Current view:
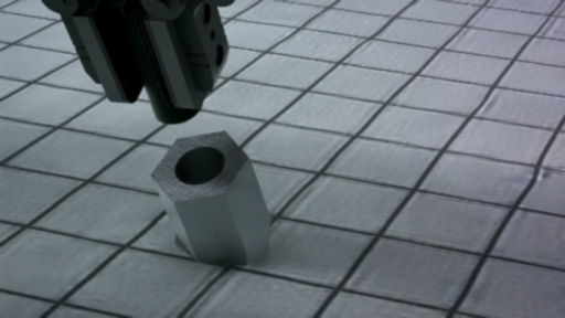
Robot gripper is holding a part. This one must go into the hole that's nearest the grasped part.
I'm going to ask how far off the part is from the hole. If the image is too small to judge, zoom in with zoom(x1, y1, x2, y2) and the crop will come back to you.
zoom(10, 0, 300, 290)
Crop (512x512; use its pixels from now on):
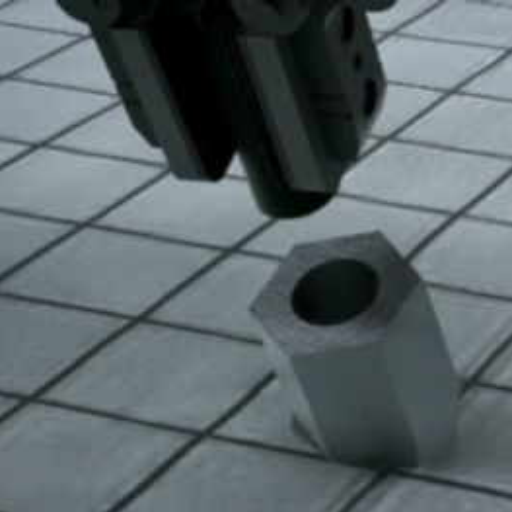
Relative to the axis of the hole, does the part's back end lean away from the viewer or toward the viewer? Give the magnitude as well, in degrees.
1.4° away
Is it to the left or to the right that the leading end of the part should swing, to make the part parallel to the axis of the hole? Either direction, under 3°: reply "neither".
neither
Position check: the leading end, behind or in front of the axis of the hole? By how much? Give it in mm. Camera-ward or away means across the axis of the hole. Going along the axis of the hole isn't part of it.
4 mm behind
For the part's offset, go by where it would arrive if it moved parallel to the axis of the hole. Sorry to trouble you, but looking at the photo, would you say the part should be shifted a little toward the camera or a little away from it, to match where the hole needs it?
toward
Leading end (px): [297, 188]
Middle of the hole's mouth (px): [334, 292]
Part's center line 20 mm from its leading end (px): [266, 104]
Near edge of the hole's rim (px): [346, 322]
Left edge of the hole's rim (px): [292, 308]
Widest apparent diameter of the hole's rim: 91 px
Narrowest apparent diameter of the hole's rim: 63 px
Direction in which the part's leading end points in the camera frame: [0.21, 0.69, 0.69]
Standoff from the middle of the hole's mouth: 23 mm
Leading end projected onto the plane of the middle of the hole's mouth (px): [331, 278]
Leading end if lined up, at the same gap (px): [300, 202]
